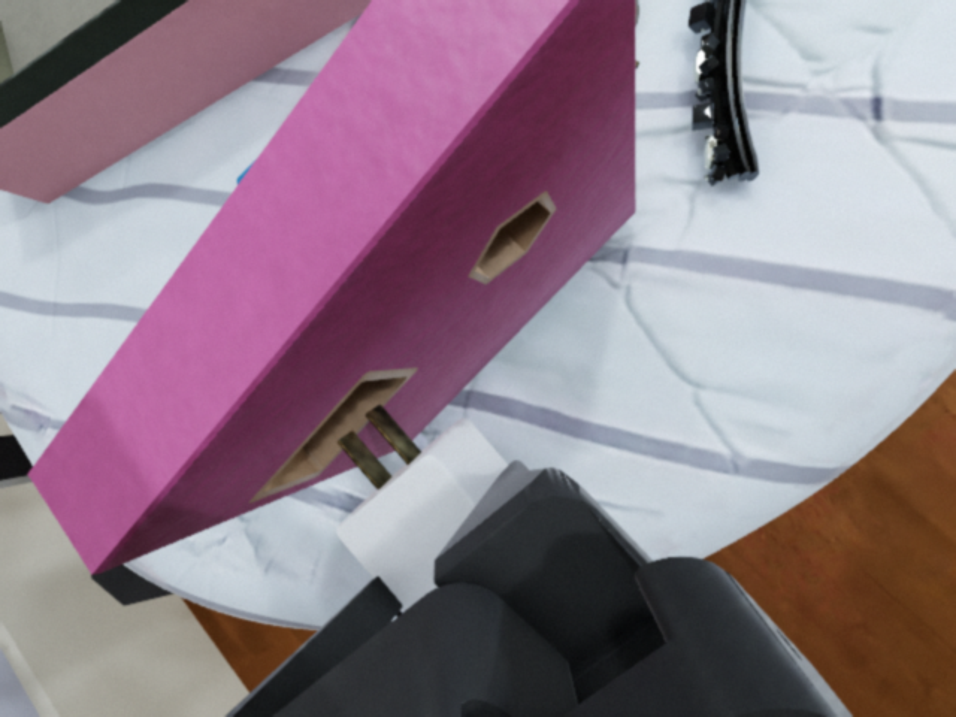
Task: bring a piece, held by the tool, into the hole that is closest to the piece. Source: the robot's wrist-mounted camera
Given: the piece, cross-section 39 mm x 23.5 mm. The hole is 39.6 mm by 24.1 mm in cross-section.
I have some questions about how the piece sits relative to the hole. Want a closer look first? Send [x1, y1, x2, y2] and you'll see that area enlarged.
[160, 260, 460, 560]
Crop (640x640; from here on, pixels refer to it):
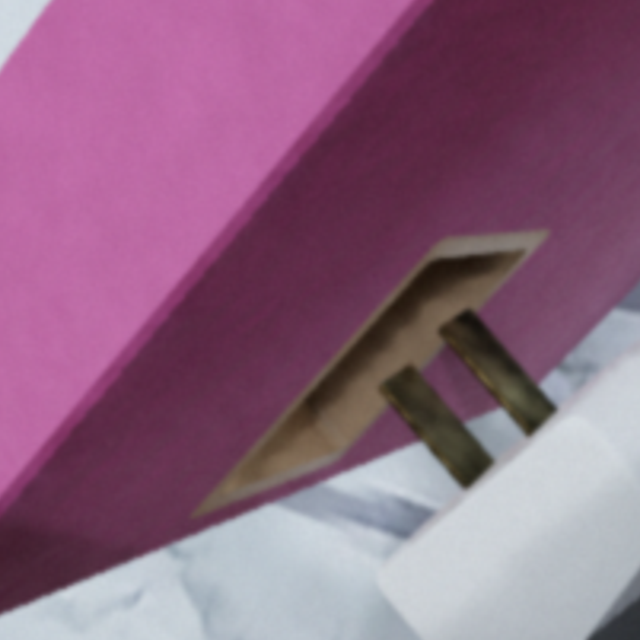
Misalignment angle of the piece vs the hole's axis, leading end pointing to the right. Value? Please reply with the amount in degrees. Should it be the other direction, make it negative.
-1
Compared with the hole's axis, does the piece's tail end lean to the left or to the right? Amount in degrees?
Right, 1°
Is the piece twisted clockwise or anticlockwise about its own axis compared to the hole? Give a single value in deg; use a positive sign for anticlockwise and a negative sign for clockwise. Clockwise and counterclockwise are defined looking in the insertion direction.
11
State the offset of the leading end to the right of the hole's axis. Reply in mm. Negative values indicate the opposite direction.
5.2
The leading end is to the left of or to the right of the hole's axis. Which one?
Right
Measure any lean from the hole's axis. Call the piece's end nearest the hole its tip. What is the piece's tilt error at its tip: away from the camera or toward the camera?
The tip is off by 10° toward the camera.
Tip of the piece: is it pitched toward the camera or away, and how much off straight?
Toward, 10°
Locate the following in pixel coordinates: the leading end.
(422, 346)
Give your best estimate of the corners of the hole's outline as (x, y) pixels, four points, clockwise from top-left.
(430, 259), (530, 248), (342, 449), (215, 497)
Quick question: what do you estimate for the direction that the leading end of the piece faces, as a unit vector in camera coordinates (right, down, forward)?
[-0.66, -0.75, 0.03]
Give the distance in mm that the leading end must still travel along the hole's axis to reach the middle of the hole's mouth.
1.5 mm
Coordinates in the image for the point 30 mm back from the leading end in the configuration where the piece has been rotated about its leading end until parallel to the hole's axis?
(582, 537)
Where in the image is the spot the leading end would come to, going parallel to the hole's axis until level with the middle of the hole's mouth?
(415, 337)
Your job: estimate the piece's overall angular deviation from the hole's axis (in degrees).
10°
